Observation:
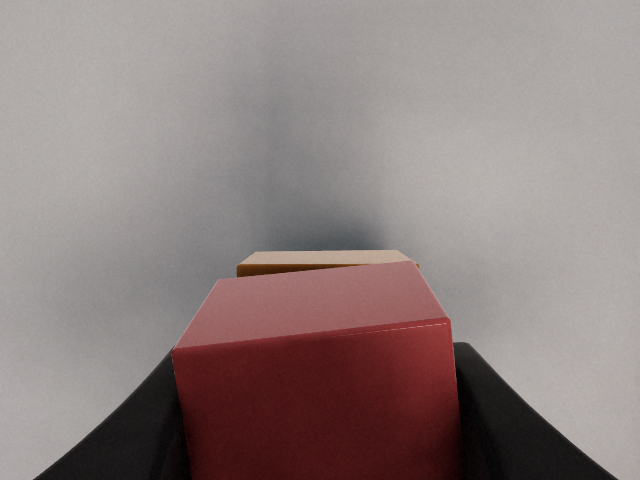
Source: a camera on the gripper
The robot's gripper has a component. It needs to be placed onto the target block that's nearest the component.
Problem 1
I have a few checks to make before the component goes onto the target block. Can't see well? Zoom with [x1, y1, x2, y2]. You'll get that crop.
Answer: [80, 110, 450, 480]
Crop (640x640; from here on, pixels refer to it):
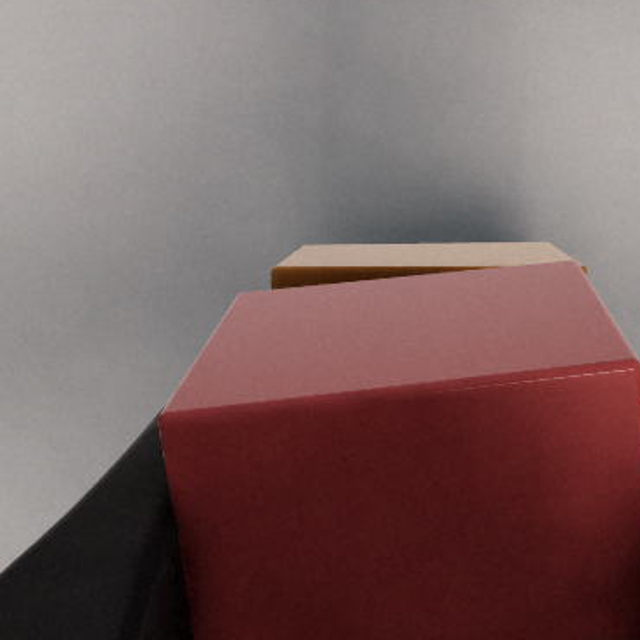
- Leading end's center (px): (427, 437)
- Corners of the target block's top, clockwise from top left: (267, 266), (590, 263), (589, 578), (272, 581)
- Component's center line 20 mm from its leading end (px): (427, 508)
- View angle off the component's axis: 21°
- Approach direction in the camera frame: [0.00, -0.06, 1.00]
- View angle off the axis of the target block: 13°
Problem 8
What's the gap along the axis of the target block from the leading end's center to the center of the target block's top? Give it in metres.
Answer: Can't tell exactly when looking along the axis: probably 0.0030 to 0.0180 m. A side view would help.
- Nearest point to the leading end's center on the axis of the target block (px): (430, 440)
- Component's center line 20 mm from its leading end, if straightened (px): (429, 484)
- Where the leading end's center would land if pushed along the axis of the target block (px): (426, 420)
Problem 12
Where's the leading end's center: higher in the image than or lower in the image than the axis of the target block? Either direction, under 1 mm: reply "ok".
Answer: ok
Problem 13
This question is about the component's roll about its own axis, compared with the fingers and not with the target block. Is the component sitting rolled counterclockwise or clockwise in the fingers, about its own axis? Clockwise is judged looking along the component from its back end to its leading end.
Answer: Counterclockwise
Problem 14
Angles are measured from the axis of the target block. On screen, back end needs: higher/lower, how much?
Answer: Higher, 7°
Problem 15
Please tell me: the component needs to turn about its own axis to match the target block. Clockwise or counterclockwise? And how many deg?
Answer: 7° clockwise
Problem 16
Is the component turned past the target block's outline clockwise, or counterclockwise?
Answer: counterclockwise
